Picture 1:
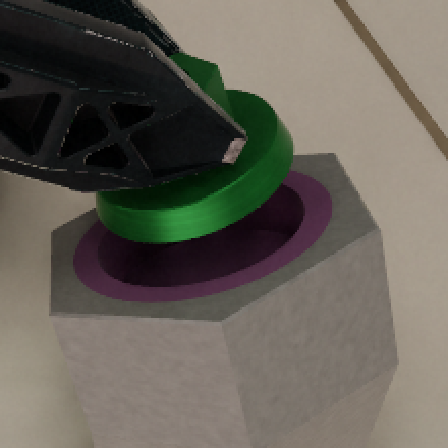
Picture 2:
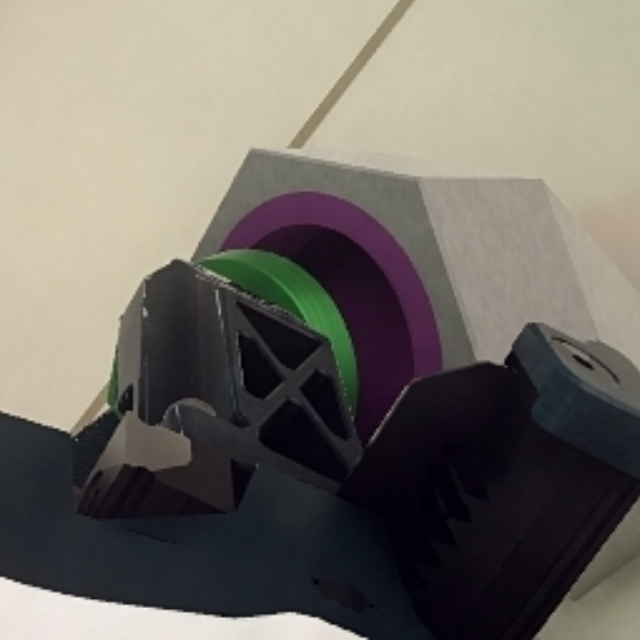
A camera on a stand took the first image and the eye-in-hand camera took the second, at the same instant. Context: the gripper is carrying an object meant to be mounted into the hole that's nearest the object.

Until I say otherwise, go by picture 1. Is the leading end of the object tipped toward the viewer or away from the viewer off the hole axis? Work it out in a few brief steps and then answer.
If it were straight, the object would be seen about 65° from end-on
It's seen about 55° from end-on
Its back end leans 65 - 55 = 10° toward the viewer, so its leading end points away from the viewer
Final answer: away

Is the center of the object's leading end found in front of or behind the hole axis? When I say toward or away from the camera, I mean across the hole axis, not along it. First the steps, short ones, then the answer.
Picture 1: leading end at [191, 175], hole at [197, 229]
Picture 2: leading end at [245, 378], hole at [307, 355]
Let g be the gap along the axis, d the offset away from picture 1's camera, and s the offset to the right in picture 1
s ≈ 1.5 mm
In picture 1 it looks 11.1 mm out along the axis: 0.89 g + 0.46 d = 11.1
In picture 2 it looks 2.4 mm across the axis (down is positive): 0.64 d - 0.77 s = 2.4
Solving: g = 9.6 mm, d = 5.6 mm
Final answer: behind

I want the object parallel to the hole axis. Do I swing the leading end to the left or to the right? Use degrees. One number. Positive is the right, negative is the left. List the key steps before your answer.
Leading end at [191, 175]
10 mm back along its center line: [177, 136]
If it were straight, that would be at [181, 130]
The difference has a component of 4.5 px to the left
At about 5.1 px/mm, that's 4.5 / 5.1 = 0.9 mm
Its back end leans asin(0.9 / 10) = 5° that way, so its leading end points to the right
Final answer: -5
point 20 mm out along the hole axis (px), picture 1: [176, 141]
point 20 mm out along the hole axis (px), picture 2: [218, 366]
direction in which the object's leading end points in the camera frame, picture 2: [0.67, 0.12, 0.74]
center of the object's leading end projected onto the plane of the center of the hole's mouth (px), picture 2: [287, 373]
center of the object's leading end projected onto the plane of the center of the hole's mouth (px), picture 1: [201, 215]
